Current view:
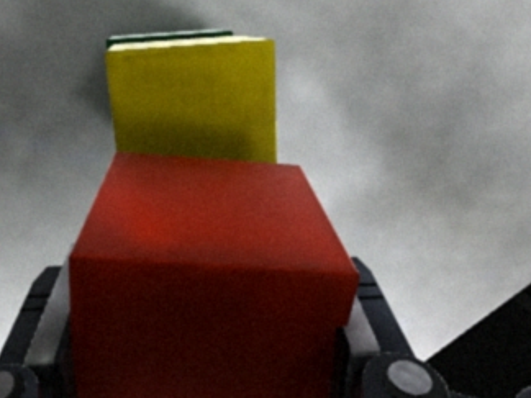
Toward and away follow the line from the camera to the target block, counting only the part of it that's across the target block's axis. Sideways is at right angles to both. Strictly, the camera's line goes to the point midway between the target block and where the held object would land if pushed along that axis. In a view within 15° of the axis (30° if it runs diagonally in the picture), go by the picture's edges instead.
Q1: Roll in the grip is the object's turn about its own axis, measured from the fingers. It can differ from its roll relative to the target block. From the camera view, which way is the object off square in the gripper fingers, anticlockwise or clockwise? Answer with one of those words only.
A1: clockwise
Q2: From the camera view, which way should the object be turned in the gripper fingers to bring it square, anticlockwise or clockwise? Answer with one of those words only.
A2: anticlockwise
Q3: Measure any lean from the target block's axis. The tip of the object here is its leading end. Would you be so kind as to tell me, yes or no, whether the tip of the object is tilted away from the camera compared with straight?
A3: No
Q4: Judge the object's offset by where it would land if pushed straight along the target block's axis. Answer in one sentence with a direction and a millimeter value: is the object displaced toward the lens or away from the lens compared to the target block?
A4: It is displaced 25 mm away from the lens.
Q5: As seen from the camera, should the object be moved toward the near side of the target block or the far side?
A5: near
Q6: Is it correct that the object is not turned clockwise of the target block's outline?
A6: No
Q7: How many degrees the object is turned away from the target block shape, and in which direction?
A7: 8° clockwise
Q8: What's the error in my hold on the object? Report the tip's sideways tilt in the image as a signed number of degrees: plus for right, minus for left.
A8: 9°
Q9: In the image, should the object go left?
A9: No
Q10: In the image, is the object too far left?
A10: Yes
